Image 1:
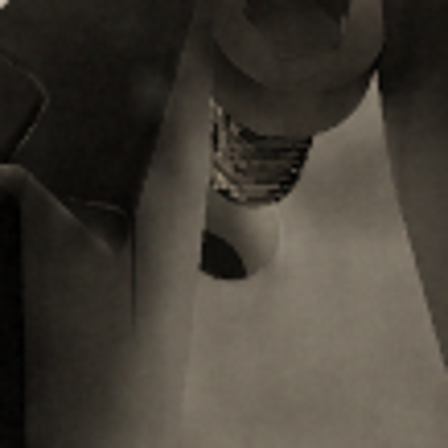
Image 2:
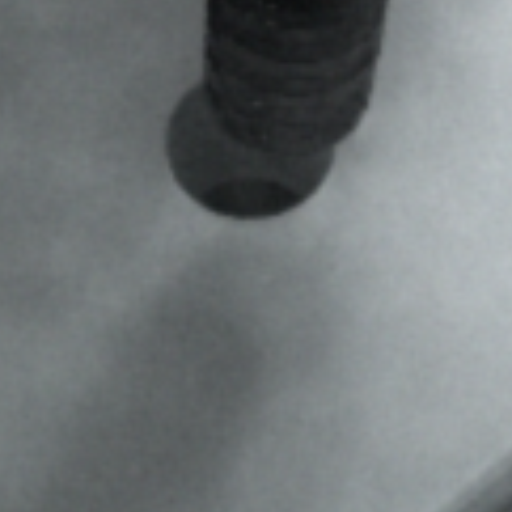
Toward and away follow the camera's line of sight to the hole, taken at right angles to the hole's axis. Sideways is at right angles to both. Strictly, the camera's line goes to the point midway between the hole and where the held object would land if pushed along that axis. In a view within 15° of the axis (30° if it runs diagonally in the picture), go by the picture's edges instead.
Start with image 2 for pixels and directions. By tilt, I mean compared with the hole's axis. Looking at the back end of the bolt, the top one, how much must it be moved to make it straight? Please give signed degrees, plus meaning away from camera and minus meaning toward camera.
-5.1°
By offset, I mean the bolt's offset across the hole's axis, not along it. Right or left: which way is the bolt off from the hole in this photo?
It's off to the right.
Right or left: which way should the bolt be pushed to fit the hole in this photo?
It should be pushed to the left.
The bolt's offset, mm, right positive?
2 mm
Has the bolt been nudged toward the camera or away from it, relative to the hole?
Toward it
